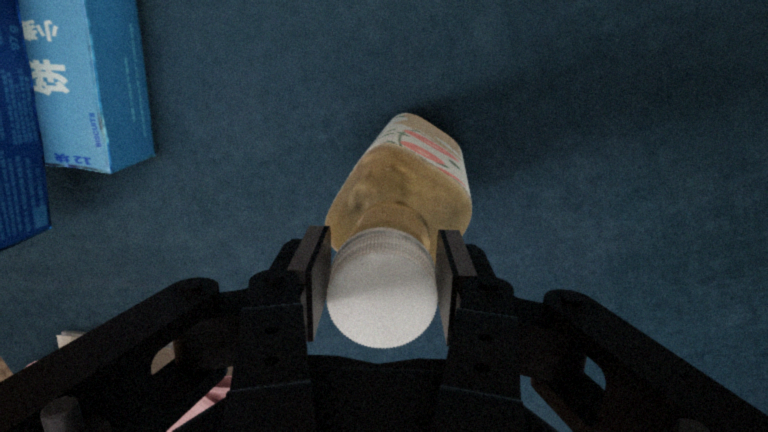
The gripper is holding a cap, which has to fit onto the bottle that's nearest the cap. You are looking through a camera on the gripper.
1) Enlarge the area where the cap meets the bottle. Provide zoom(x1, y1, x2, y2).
zoom(320, 180, 500, 360)
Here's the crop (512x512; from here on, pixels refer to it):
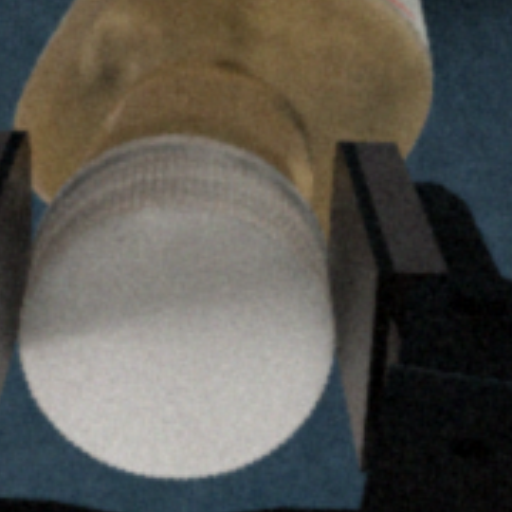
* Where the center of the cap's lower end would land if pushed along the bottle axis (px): (185,248)
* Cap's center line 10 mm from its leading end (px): (177,311)
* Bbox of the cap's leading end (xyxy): [29, 133, 328, 404]
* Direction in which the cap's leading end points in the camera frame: [0.02, -0.33, 0.95]
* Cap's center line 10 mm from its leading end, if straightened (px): (168,311)
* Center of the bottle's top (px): (186,227)
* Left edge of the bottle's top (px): (67,193)
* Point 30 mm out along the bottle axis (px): (154,339)
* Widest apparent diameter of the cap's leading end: 299 px
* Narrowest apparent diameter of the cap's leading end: 268 px

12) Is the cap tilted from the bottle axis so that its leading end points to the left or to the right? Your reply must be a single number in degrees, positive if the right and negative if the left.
-6

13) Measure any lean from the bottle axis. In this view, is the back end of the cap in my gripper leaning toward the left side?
No
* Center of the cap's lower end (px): (179,273)

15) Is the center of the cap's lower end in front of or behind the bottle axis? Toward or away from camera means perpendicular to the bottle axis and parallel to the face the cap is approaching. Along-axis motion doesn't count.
Behind

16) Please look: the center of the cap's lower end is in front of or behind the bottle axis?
Behind
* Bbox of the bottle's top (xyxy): [67, 113, 306, 335]
